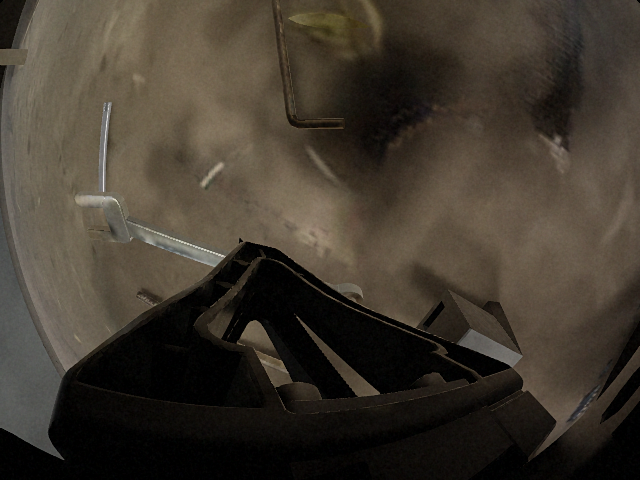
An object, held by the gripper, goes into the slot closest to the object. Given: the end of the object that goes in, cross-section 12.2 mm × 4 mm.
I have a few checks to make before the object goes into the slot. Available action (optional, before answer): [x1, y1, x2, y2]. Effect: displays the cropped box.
[340, 270, 480, 410]
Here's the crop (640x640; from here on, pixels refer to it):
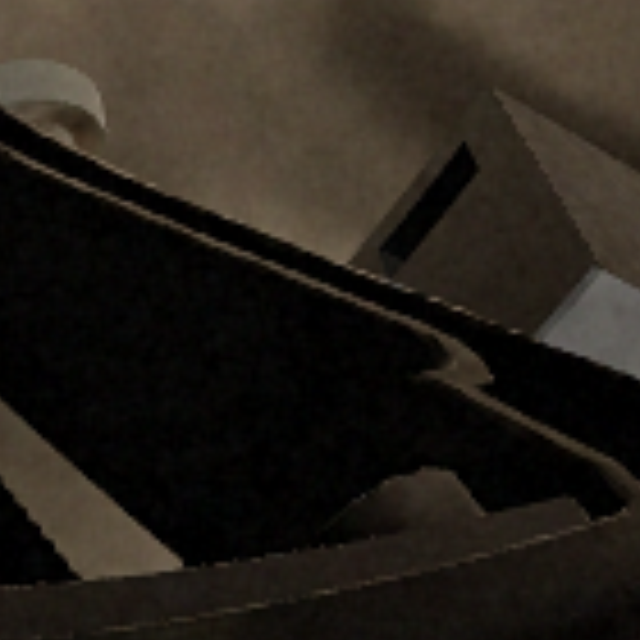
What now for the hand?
Tilt the object's rear end 10° up in the image and 14° away from the camera, pivoting on its leading end. Twist it 15° counterclockwise, as seen from its rear end. Shift the object 8.2 mm up in the image and 2.9 mm away from the camera. Then push it straight in.
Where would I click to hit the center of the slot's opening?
(427, 211)
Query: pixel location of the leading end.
(93, 148)
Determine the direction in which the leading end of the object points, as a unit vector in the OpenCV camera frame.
[0.91, 0.32, 0.28]
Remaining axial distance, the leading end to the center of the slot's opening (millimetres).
32.0 mm
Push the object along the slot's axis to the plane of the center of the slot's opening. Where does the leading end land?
(398, 300)
